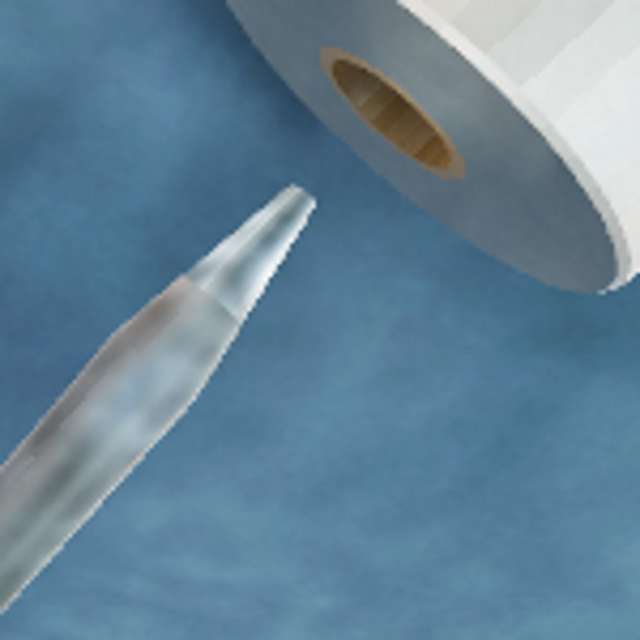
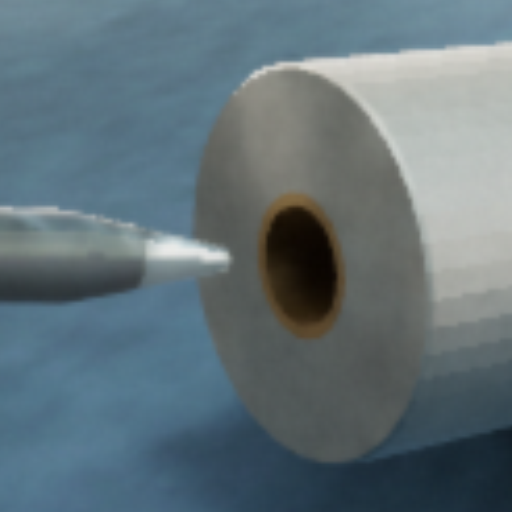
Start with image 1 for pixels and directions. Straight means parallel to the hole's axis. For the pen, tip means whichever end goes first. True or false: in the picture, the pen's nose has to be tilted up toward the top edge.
False
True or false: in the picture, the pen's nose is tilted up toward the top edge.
True
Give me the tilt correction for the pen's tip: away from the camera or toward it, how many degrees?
Toward the camera, 7°
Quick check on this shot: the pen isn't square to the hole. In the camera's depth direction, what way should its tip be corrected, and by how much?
Toward the camera, 7°
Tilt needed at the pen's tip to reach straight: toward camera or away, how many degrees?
Toward, 7°
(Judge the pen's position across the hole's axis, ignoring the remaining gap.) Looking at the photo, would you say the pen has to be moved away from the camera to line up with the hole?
Yes
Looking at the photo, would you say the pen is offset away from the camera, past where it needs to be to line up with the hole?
No
